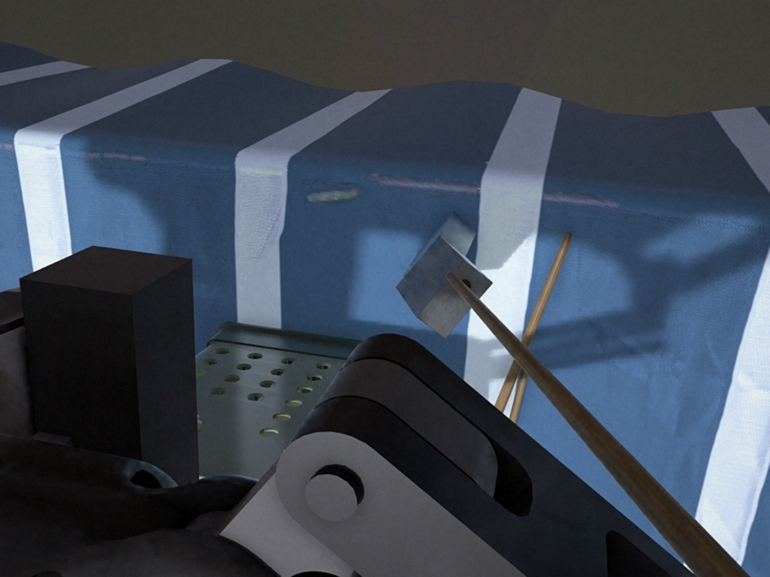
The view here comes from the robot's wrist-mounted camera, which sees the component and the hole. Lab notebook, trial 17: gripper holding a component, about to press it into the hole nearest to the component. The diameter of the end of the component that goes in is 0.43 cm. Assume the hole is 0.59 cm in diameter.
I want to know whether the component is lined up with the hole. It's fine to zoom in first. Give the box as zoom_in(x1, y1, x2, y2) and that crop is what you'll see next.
zoom_in(410, 230, 510, 330)
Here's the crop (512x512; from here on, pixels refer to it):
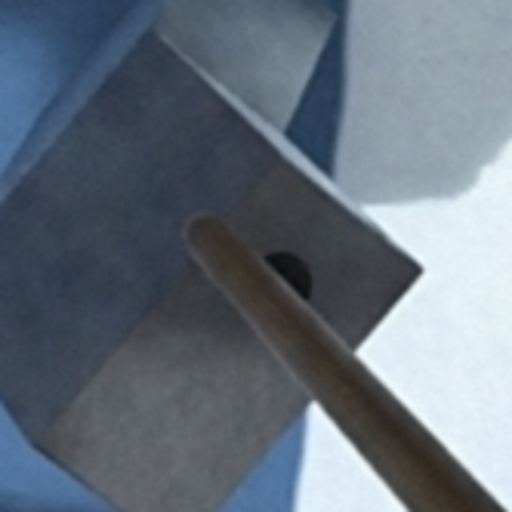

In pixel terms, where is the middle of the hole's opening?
(278, 286)

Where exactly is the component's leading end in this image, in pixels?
(199, 227)

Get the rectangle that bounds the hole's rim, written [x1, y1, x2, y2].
[243, 252, 312, 320]

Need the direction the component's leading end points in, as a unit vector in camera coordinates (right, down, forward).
[-0.22, -0.34, 0.91]

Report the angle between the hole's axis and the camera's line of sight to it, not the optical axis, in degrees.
27

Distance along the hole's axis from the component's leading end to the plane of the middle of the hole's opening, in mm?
1.5 mm

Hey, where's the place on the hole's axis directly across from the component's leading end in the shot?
(283, 292)

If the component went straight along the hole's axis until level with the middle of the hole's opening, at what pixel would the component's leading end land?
(193, 221)

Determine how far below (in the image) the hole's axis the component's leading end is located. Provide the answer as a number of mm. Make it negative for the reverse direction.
-6.2

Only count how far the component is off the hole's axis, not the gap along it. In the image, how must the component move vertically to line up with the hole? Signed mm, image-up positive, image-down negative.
-6.2 mm

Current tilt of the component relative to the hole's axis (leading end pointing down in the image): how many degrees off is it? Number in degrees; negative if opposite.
0
